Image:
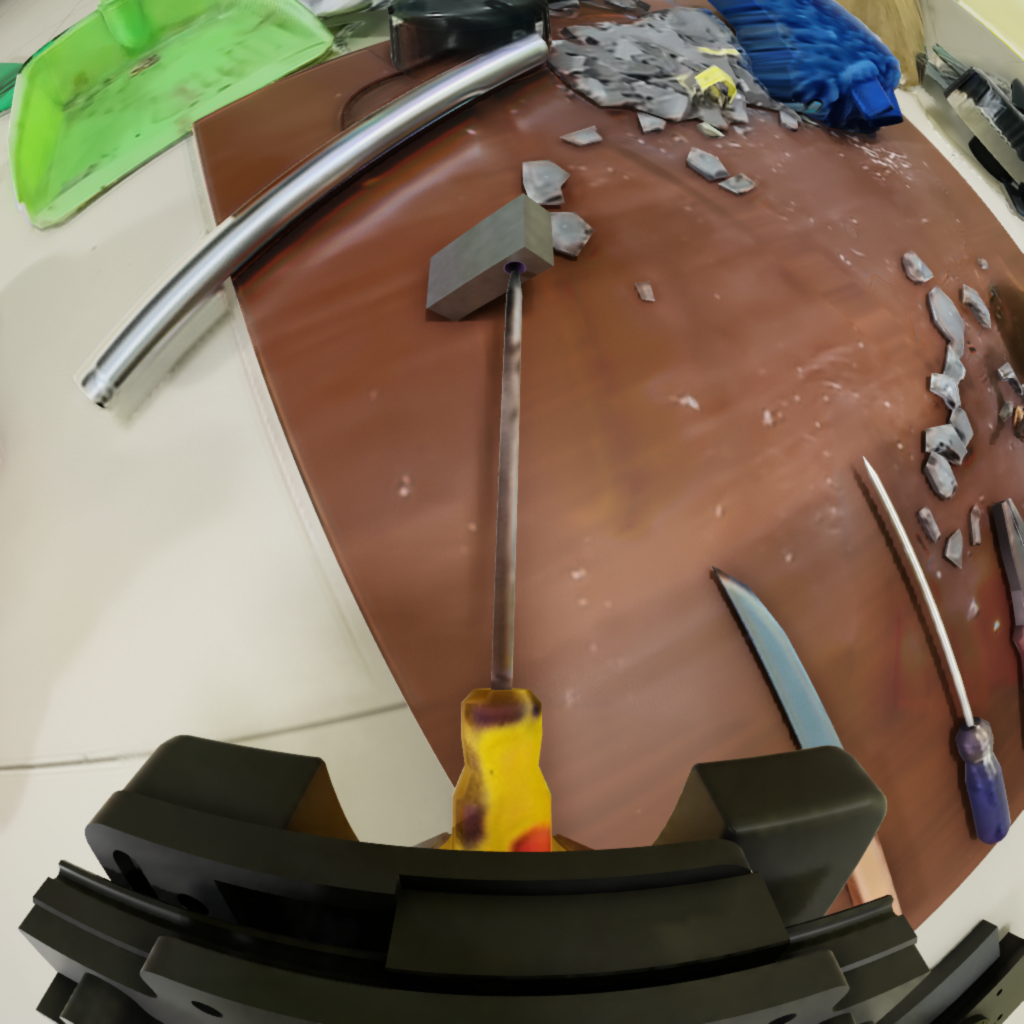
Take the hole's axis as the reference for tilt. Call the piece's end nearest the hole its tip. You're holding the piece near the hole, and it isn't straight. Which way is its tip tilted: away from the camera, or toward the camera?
away
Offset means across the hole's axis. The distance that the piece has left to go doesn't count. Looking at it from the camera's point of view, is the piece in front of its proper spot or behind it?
behind
